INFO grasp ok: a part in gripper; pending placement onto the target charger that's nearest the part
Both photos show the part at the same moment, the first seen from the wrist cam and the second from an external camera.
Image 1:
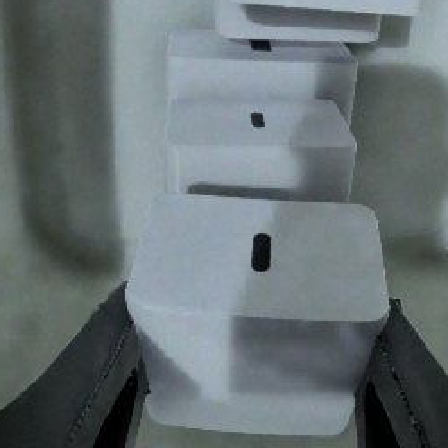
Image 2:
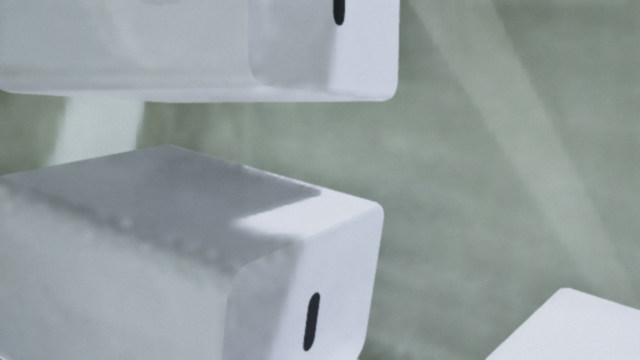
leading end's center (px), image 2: (204, 97)
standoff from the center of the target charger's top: 13.1 mm
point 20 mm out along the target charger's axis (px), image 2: (207, 48)
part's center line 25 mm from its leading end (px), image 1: (250, 381)
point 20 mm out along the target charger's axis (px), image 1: (267, 293)
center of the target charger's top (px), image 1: (258, 233)
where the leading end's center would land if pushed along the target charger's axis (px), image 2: (196, 187)
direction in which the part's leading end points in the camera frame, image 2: [-0.01, 1.00, 0.06]
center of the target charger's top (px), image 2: (195, 189)

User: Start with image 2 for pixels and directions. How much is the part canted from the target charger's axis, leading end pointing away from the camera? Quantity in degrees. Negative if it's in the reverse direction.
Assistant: -12
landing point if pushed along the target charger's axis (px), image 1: (253, 235)
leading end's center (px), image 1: (258, 273)

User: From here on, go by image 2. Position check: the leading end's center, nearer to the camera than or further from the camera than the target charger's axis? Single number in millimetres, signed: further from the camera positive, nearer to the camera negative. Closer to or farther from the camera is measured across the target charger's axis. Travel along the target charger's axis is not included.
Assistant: 1.2

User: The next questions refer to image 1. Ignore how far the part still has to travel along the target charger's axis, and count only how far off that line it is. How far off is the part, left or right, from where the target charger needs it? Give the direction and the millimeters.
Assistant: 1.1 mm left

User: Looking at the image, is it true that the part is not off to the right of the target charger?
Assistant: Yes
